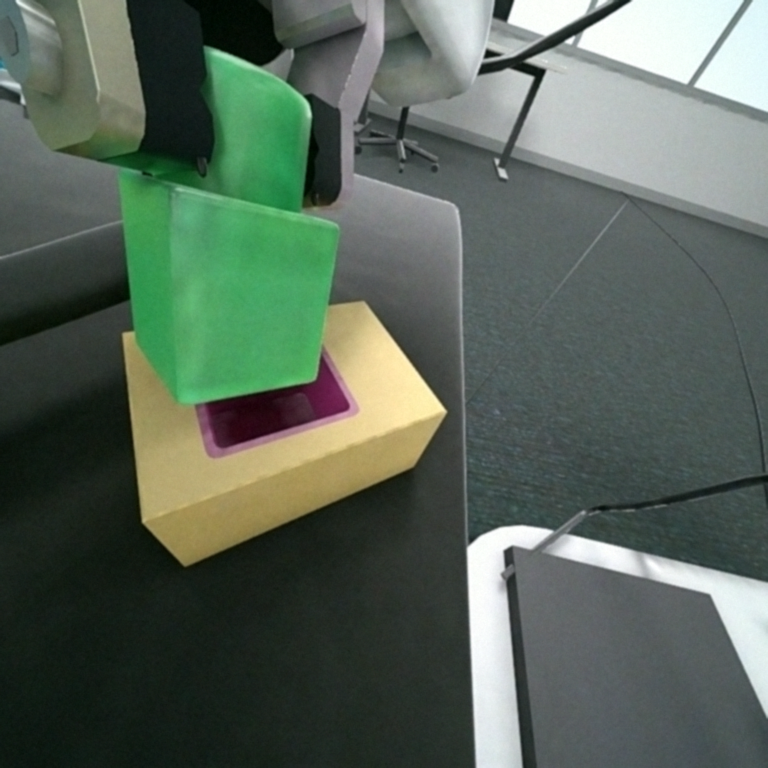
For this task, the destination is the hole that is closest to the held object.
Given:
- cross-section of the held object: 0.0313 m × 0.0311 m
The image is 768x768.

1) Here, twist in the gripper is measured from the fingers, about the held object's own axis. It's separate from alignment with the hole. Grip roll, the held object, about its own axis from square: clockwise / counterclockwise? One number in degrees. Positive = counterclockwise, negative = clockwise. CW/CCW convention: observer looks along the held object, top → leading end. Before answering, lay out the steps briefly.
Across its leading end, its midline runs from [153, 372] to [286, 357]
Square in the fingers, that would run from [163, 381] to [276, 350]
So it's rolled about 16° clockwise
Final answer: -16
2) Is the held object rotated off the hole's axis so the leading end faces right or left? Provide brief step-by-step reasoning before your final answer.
Leading end at [229, 363]
50 mm back along its center line: [236, 110]
If it were straight, that would be at [179, 98]
The difference has a component of 55.5 px right
At about 7.39 px/mm, that's 55.5 / 7.39 = 7.5 mm
Its top leans asin(7.5 / 50) = 9° that way, so its leading end points left
Final answer: Left
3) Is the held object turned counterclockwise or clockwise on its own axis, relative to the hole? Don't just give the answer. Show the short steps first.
Across its leading end, its midline runs from [153, 372] to [286, 357]
Matched to the hole, that would run from [150, 366] to [291, 361]
So it's rolled about 11° counterclockwise
Final answer: Counterclockwise
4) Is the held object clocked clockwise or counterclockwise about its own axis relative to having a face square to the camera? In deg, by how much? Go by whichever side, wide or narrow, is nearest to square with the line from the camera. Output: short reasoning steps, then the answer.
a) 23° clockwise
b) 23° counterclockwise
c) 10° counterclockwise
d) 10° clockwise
Across its leading end, its midline runs from [153, 372] to [286, 357]
Square to the camera, that would run from [151, 360] to [294, 367]
So it's rolled about 23° counterclockwise
Final answer: b
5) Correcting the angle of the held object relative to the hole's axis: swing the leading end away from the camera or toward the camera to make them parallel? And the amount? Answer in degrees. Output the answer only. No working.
Away, 20°
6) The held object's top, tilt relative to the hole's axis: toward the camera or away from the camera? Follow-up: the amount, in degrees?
Away, 20°
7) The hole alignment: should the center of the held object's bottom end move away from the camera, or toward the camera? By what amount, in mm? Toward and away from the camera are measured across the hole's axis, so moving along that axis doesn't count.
Away, 1.7 mm
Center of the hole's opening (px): [270, 378]
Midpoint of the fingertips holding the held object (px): [241, 190]
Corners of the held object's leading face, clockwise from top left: [133, 343], [259, 335], [319, 382], [178, 410]
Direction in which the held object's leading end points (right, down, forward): [-0.23, 0.87, 0.43]
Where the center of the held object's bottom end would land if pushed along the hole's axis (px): [233, 387]
